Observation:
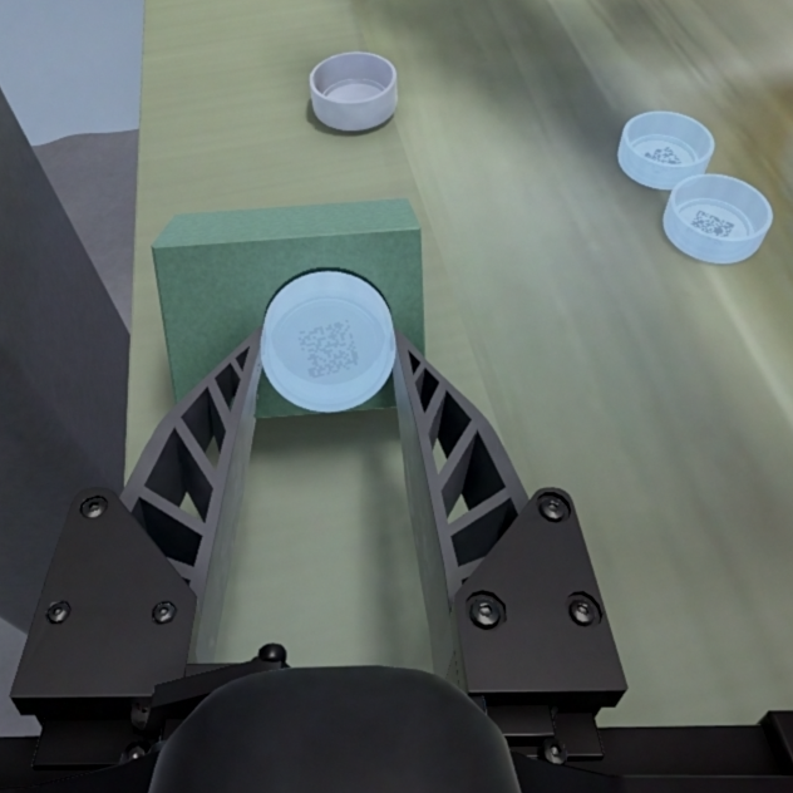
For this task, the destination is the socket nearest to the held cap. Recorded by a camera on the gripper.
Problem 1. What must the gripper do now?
It's lined up and straight, so slide it straight in.
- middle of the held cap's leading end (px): (328, 332)
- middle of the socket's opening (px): (328, 328)
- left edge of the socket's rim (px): (262, 329)
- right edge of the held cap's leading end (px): (392, 331)
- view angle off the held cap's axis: 23 degrees
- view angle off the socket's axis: 24 degrees
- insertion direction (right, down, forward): [-0.05, -0.29, 0.96]
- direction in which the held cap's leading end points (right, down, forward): [-0.04, -0.28, 0.96]
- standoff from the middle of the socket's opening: 2 mm
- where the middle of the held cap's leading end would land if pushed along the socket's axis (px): (328, 328)
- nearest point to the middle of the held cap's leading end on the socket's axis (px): (328, 331)
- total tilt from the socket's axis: 1 degree
